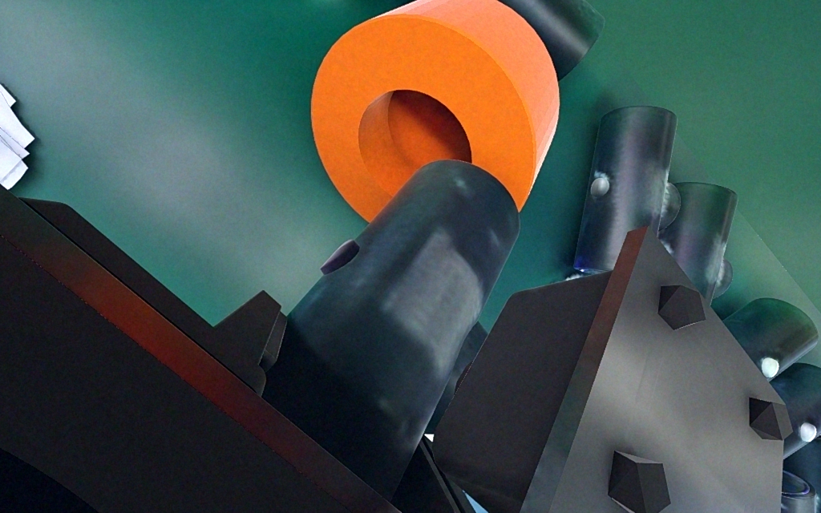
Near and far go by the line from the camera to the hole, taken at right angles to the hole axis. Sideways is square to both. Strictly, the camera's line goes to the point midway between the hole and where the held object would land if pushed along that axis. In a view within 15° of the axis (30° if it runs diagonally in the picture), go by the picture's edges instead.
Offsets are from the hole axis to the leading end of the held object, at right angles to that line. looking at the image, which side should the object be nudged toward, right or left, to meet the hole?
left

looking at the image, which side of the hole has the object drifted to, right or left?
right

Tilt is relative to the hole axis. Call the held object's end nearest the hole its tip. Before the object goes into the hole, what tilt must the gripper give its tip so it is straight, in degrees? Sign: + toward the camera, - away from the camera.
-5°

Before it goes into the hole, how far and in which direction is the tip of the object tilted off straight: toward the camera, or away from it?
5° toward the camera
